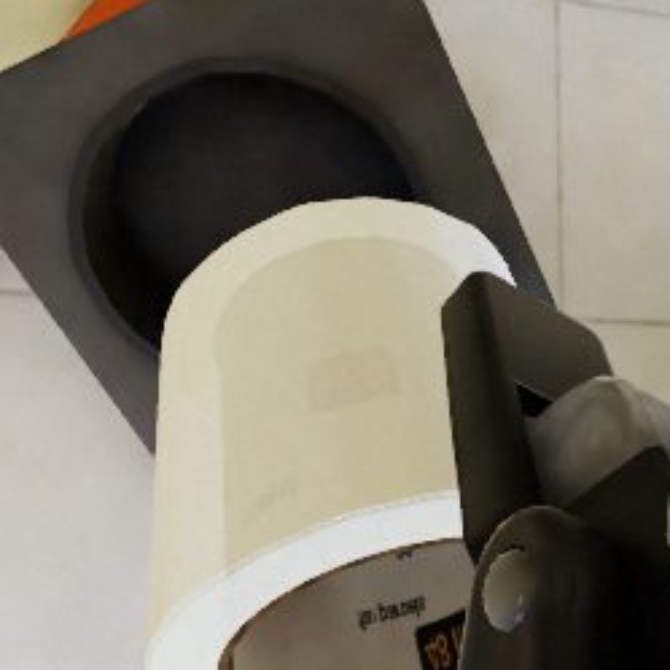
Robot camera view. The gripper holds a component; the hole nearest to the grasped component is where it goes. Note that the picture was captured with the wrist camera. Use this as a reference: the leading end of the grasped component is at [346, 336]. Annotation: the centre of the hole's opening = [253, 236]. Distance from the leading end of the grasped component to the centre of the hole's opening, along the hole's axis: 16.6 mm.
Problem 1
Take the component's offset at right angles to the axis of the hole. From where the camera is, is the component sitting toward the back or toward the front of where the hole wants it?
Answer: back
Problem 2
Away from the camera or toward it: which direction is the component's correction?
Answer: Toward the camera.
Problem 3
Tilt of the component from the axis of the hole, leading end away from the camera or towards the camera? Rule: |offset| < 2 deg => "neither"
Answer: Towards
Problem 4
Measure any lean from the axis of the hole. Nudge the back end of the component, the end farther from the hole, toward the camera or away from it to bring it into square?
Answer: Toward the camera
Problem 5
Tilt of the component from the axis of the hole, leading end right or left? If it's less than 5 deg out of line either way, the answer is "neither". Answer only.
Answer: Left
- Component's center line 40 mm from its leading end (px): [394, 570]
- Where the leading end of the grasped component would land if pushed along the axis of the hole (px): [349, 291]
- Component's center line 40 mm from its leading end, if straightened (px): [335, 509]
